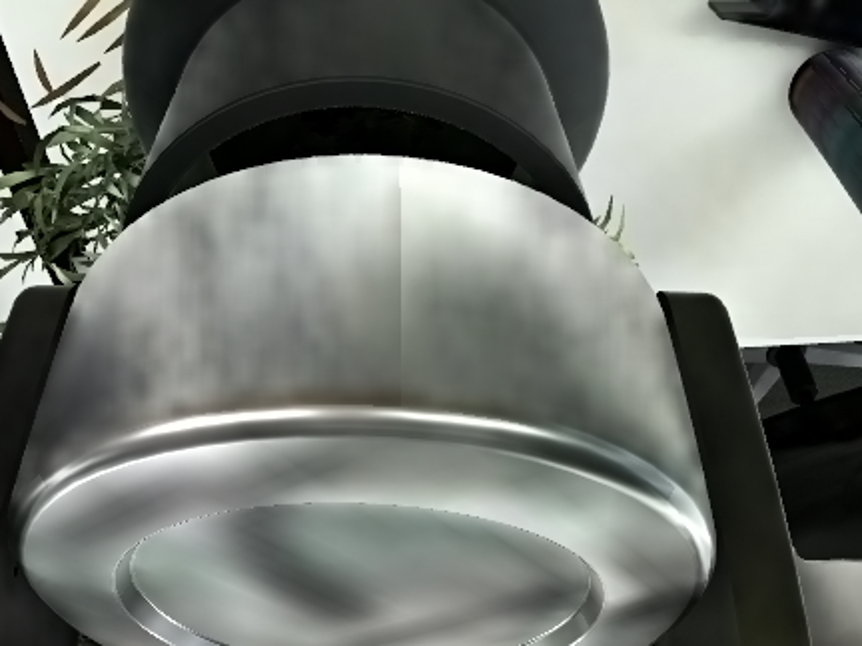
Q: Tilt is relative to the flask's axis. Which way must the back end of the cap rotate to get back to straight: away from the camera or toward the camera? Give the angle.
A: Toward the camera, 4.2°
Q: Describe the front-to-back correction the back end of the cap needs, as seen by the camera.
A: Leaning toward the camera
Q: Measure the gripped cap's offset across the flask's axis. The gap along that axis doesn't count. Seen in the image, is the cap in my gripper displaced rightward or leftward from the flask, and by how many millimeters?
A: Rightward, 1 mm
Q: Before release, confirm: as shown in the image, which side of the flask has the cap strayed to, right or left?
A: Right
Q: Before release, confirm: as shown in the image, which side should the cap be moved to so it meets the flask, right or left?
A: Left
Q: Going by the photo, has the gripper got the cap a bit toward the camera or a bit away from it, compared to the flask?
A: A bit away from the camera, 3 mm.
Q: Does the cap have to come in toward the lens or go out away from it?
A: in
